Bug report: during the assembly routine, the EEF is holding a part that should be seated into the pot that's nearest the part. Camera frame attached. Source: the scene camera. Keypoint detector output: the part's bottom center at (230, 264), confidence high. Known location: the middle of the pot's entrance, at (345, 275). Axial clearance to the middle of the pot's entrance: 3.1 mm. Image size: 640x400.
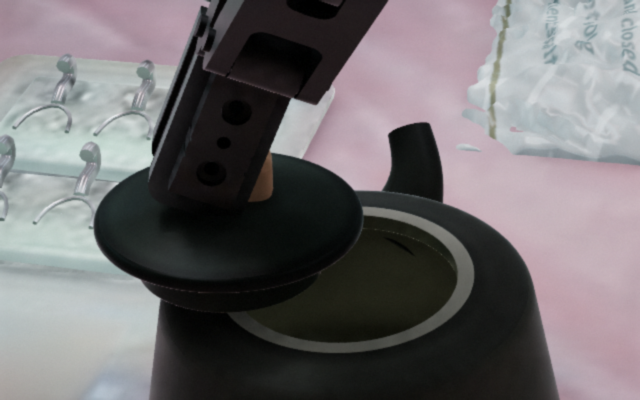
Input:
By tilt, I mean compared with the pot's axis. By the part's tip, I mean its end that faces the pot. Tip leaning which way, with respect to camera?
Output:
Toward the camera.

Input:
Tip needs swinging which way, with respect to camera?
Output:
Away from the camera.

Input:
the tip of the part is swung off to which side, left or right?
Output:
left

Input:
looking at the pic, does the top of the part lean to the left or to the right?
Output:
right

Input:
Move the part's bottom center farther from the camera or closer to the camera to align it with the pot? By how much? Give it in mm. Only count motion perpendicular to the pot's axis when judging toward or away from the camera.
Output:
3.5 mm closer

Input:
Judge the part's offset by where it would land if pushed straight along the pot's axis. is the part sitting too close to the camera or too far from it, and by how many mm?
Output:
too far from the camera, 3.5 mm

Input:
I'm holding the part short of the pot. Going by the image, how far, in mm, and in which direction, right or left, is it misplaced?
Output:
25.6 mm, left

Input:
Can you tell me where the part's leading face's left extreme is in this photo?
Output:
(137, 268)

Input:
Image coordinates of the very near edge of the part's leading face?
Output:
(232, 313)

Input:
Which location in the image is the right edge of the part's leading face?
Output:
(323, 259)

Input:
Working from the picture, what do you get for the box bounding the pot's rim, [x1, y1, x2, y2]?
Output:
[232, 214, 457, 342]

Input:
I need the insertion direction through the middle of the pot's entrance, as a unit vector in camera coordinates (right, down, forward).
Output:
[0.05, 0.84, 0.54]

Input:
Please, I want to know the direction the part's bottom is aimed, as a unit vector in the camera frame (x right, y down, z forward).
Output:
[0.02, 0.87, 0.49]

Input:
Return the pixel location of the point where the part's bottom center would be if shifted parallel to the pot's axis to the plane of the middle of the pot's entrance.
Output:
(231, 275)

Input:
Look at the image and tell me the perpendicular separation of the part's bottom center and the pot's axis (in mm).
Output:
25.8
